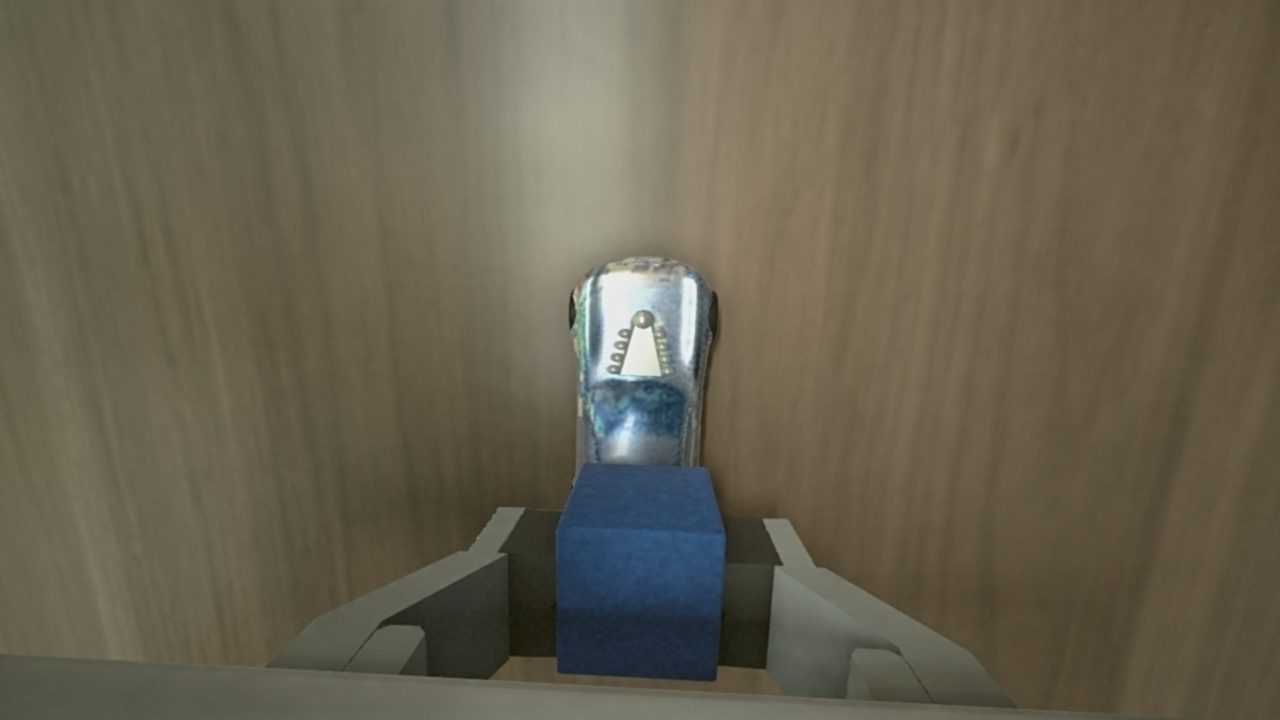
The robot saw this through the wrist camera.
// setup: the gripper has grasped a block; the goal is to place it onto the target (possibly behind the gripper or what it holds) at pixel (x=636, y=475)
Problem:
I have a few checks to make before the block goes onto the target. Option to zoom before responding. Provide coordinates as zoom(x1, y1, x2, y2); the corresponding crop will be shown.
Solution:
zoom(520, 370, 800, 650)
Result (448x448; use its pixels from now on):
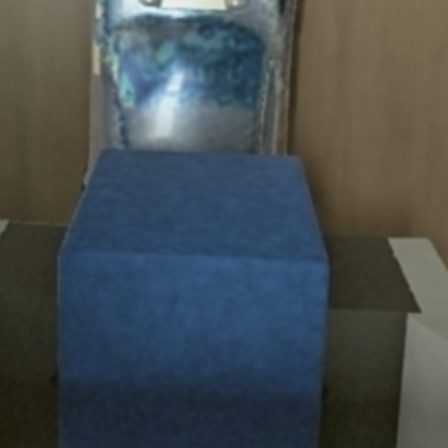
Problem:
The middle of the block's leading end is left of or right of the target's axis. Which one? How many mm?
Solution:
2.3 mm right
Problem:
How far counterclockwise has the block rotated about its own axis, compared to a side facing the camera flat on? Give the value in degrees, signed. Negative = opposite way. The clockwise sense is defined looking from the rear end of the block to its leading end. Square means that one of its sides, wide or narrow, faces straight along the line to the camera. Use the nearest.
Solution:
+1
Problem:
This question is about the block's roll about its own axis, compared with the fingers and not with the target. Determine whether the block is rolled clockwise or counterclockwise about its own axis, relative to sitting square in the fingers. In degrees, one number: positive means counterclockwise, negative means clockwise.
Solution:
0
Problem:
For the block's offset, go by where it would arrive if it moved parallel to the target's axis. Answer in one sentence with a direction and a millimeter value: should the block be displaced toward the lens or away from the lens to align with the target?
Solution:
It should be displaced 6.0 mm toward the lens.
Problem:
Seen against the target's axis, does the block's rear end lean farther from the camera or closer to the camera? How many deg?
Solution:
2° closer
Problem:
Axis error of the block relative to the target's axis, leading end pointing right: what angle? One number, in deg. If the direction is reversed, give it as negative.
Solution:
0
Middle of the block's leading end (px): (196, 243)
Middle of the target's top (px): (185, 168)
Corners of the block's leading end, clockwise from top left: (99, 146), (300, 154), (290, 336), (98, 327)
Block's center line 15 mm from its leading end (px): (192, 315)
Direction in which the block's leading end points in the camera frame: [0.03, -0.17, 0.98]
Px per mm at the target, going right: 7.3
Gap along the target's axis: 8.5 mm
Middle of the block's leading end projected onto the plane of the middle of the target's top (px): (198, 209)
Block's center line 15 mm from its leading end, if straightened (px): (191, 319)
